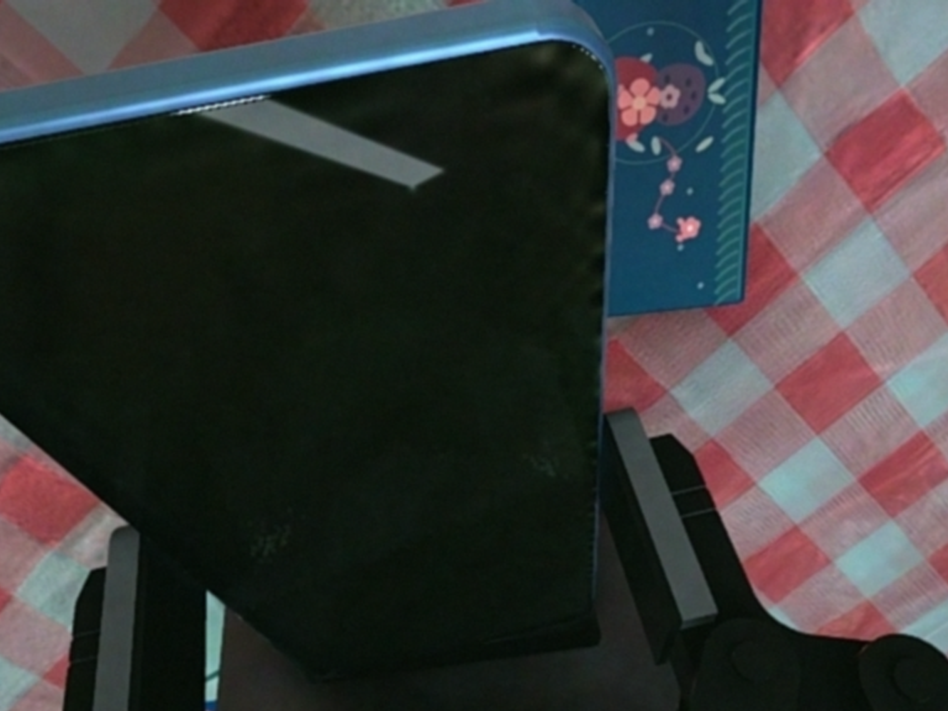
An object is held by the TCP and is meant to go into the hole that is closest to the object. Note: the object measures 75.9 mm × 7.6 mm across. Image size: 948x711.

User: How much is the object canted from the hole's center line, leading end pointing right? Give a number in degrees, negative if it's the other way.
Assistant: +4
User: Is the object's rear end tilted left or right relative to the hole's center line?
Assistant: left
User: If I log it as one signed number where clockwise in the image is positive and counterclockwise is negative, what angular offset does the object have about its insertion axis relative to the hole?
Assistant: -5°
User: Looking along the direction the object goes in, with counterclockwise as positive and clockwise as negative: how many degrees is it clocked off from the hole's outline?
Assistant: 5°
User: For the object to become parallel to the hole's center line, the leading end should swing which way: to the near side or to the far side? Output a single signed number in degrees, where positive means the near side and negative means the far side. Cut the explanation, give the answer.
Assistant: +1
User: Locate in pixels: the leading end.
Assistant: [453, 636]
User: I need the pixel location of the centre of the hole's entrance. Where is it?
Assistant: [452, 643]
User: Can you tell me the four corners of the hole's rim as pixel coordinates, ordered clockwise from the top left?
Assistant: [305, 642], [594, 603], [603, 644], [304, 685]
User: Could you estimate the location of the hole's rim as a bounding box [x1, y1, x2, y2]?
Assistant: [304, 603, 603, 685]
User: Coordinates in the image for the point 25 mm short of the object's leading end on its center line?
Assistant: [438, 605]
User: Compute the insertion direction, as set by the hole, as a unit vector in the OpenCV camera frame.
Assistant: [0.06, 0.59, 0.81]
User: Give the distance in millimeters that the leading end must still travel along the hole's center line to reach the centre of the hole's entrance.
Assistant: 4.3 mm
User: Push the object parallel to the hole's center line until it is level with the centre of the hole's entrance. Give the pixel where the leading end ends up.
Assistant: [454, 641]
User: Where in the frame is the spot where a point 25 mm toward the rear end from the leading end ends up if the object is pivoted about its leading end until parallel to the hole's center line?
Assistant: [445, 602]
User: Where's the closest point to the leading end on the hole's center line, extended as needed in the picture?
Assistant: [451, 638]
